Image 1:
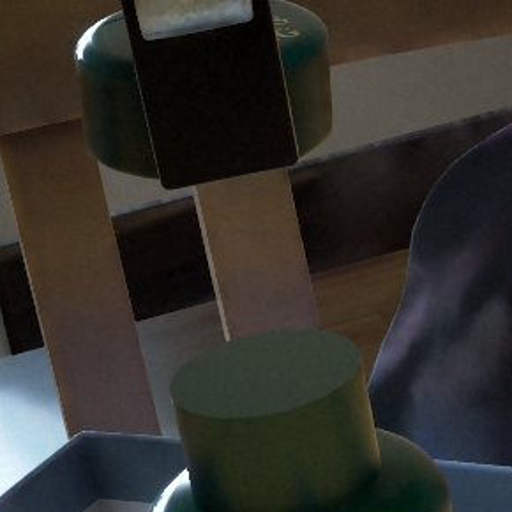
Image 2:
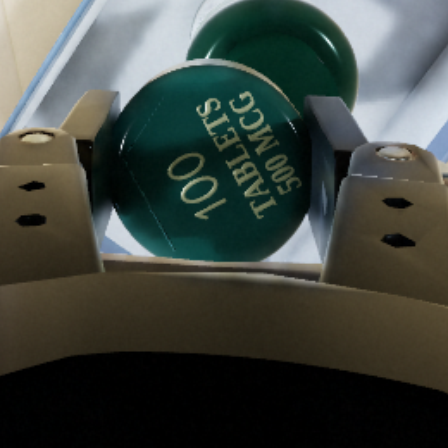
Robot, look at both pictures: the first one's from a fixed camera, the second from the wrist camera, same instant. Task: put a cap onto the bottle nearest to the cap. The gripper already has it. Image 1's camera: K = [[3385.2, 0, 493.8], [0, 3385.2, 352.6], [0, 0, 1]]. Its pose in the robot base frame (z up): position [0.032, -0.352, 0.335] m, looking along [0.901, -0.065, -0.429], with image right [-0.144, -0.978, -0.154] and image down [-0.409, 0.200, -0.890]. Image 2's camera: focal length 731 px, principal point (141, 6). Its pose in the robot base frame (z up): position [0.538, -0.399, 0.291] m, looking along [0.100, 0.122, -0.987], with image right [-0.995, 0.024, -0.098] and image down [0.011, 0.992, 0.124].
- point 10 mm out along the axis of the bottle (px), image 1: (253, 316)
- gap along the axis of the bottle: 34.7 mm
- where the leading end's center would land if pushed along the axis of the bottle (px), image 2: (210, 108)
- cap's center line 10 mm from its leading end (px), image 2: (209, 162)
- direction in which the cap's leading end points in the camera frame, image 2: [0.10, -0.02, 0.99]
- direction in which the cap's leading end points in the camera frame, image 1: [0.05, 0.91, 0.42]
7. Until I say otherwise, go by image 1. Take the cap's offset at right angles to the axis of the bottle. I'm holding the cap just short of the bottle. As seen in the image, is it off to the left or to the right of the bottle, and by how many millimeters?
To the left, 1.1 mm
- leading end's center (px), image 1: (209, 136)
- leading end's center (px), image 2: (210, 151)
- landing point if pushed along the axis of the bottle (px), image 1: (249, 330)
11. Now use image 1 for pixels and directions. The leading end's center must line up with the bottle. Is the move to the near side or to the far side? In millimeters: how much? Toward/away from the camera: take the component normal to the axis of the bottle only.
17.1 mm to the near side
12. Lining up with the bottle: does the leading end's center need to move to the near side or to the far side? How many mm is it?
17.1 mm to the near side
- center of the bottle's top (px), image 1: (265, 372)
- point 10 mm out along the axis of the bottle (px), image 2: (281, 114)
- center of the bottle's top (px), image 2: (277, 104)
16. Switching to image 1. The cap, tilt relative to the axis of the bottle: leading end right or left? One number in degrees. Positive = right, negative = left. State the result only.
-6
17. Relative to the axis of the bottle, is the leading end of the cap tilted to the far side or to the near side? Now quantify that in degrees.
0 degrees
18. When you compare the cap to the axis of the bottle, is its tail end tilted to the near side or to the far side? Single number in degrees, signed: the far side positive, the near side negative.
0
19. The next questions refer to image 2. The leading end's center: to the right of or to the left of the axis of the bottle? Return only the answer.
left
